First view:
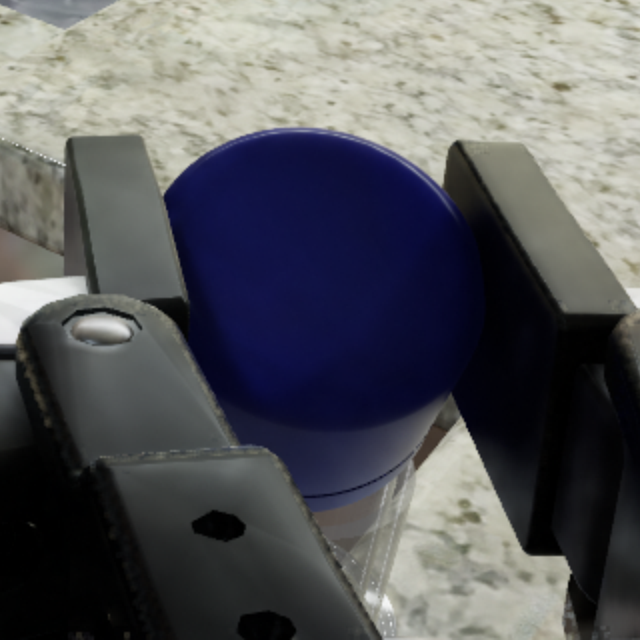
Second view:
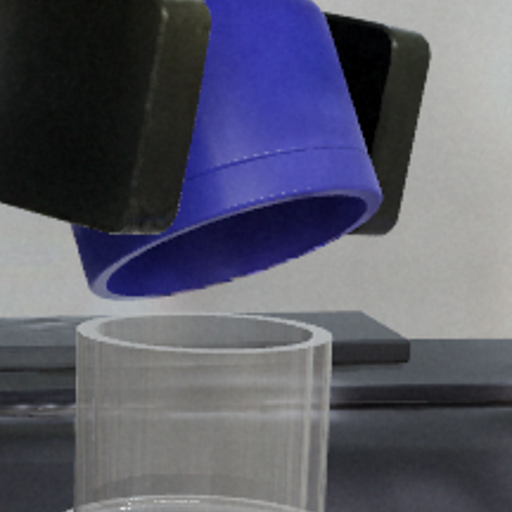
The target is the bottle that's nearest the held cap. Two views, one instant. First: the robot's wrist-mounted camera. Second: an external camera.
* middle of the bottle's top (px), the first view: [286, 452]
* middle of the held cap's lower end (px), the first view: [279, 369]
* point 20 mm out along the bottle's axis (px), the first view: [323, 283]
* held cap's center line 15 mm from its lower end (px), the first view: [306, 294]
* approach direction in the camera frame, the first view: [-0.08, 0.86, 0.50]
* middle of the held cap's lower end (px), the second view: [236, 248]
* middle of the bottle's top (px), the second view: [204, 331]
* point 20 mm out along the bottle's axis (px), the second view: [211, 127]
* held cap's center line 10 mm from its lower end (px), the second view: [206, 153]
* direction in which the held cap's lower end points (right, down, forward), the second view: [0.28, 0.95, -0.16]
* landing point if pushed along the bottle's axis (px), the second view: [233, 332]
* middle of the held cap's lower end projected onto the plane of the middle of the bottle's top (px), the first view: [265, 436]

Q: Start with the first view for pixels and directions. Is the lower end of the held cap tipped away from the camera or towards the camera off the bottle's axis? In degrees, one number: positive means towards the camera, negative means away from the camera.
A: -27

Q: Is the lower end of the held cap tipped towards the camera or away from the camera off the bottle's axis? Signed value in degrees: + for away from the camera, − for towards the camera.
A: 27

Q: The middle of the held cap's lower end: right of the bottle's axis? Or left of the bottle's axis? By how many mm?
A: 2.3 mm left

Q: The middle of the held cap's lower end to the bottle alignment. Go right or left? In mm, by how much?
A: 2.3 mm right

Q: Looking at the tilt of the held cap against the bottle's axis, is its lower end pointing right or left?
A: left

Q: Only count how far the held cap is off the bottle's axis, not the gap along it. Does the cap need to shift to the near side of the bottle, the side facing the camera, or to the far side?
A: near

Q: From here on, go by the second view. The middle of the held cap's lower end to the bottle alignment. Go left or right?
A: left

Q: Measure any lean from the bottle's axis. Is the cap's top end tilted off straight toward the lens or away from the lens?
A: Away from the lens, 20 degrees.

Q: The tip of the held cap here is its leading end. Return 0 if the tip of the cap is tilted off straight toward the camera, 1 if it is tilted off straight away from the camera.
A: 0

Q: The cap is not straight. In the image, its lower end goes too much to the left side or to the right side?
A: right

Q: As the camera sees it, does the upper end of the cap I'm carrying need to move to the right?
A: Yes
